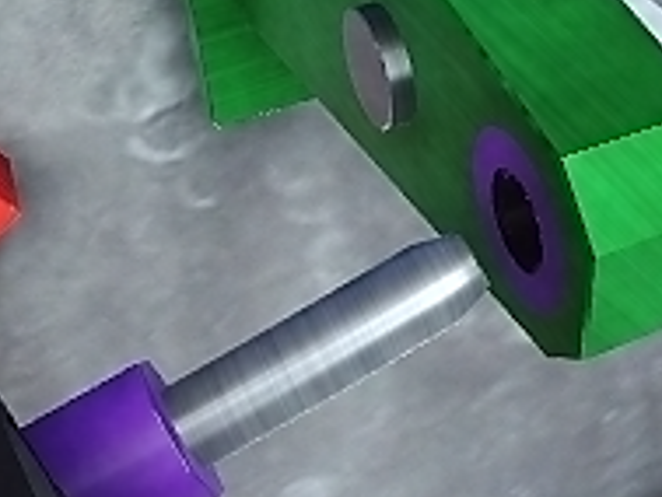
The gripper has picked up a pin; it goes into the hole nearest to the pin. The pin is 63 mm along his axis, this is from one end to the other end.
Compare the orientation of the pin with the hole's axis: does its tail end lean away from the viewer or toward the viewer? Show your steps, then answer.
If it were straight, the pin would be seen about 73° from end-on
It's seen about 82° from end-on
Its tail end leans 82 - 73 = 9° away from the viewer, so its leading end points toward the viewer
So: Away
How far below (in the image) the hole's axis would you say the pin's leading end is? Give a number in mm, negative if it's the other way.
+2.0
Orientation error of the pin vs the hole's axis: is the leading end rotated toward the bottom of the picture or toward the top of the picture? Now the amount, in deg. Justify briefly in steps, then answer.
Leading end at (472, 260)
30 mm back along its center line: (173, 434)
If it were straight, that would be at (140, 369)
The difference has a component of 74.1 px toward the bottom of the picture
At about 11.7 px/mm, that's 74.1 / 11.7 = 6.3 mm
Its tail end leans asin(6.3 / 30) = 12° that way, so its leading end points toward the top of the picture
So: Up, 12 deg
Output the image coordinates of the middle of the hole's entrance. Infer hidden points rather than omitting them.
(517, 221)
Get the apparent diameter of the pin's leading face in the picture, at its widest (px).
76 px
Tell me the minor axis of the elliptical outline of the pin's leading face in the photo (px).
11 px
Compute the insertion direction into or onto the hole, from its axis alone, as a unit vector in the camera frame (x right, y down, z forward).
[0.95, -0.29, 0.13]
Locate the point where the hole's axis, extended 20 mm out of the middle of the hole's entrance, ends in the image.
(310, 290)
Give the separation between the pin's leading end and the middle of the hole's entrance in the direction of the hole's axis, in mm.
6.1 mm
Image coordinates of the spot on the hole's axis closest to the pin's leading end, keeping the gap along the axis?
(456, 241)
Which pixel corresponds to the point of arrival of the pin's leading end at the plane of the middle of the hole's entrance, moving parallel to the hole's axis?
(535, 238)
